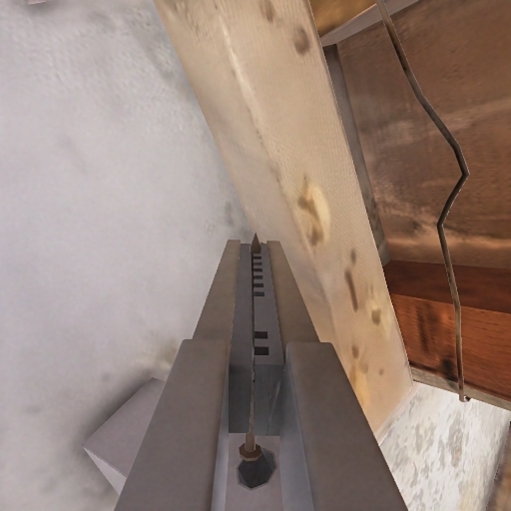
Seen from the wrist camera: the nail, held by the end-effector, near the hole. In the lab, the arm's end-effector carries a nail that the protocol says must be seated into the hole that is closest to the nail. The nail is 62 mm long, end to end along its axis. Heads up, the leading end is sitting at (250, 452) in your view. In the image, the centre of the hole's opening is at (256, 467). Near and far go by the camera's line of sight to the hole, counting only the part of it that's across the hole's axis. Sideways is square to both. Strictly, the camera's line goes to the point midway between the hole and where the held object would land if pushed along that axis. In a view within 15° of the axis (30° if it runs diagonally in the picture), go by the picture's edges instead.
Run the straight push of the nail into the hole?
No. Tilt the nail's rear end 25° left and 2° closer to the camera, pivoting on its leading end. Then guide it straight in.
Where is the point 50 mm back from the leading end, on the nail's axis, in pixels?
(254, 278)
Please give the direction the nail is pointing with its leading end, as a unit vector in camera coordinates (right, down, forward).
[-0.03, 0.99, 0.17]
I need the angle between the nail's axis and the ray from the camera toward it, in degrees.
51°
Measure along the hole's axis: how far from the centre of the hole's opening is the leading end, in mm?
6.1 mm
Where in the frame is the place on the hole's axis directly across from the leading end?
(248, 453)
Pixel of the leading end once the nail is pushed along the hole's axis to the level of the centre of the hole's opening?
(257, 467)
